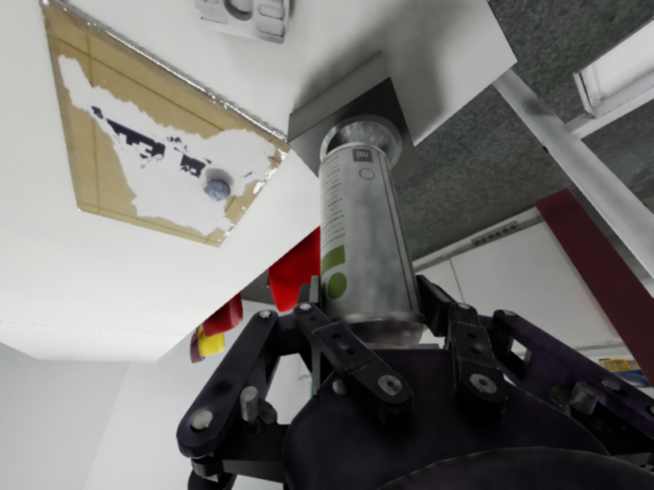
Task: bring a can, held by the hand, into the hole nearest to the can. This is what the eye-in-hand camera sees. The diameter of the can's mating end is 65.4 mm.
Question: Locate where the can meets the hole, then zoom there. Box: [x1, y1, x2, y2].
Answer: [180, 40, 490, 350]
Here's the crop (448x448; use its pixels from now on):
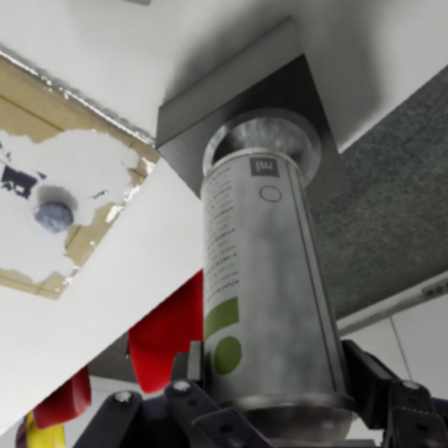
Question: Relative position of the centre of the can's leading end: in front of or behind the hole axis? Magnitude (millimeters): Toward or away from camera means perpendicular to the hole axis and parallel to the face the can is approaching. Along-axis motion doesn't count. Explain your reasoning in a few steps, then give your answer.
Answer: Leading end at (251, 192), hole at (261, 165)
Gap along the axis ≈ 29.7 mm
Pushed straight in, it lands at (247, 163)
Its miss has a component of 5.4 px toward the viewer
Scale that way ≈ 1.2 px/mm
Offset = 5.4 / 1.2 = 4.5 mm
Final answer: In front, 4.5 mm
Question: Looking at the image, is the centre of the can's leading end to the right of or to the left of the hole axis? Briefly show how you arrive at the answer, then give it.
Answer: Leading end at (251, 192), hole at (261, 165)
Gap along the axis ≈ 29.7 mm
Pushed straight in, it lands at (247, 163)
Its miss has a component of 13.1 px to the left
Scale that way ≈ 1.46 px/mm
Offset = 13.1 / 1.46 = 9.0 mm
Final answer: Left
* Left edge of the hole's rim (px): (212, 176)
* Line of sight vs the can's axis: 42°
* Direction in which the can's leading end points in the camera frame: [-0.02, -0.85, 0.52]
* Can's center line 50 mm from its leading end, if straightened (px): (259, 253)
